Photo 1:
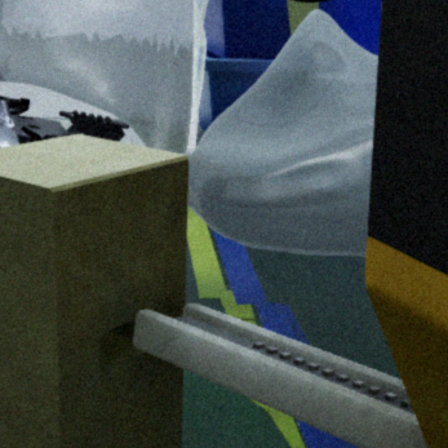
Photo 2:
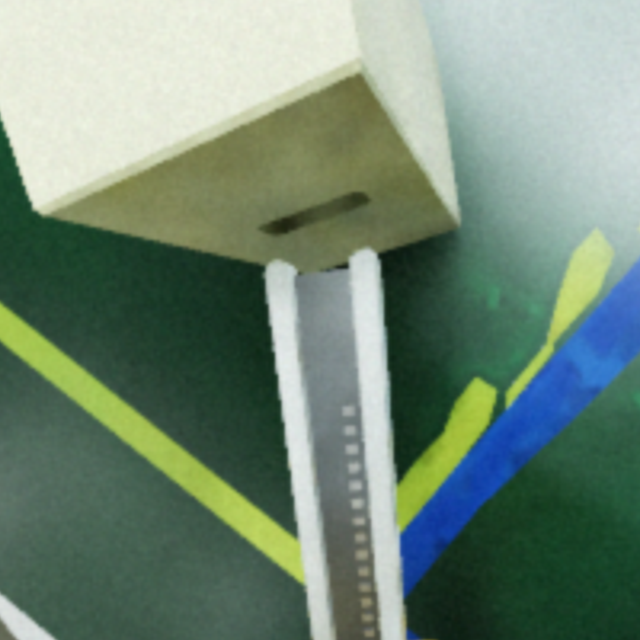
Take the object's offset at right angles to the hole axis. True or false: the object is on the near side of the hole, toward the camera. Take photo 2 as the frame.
True
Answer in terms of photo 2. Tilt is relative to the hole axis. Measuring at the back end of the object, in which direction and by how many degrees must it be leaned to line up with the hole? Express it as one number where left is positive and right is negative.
-7°
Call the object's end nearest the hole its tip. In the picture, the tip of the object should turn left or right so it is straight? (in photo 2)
left
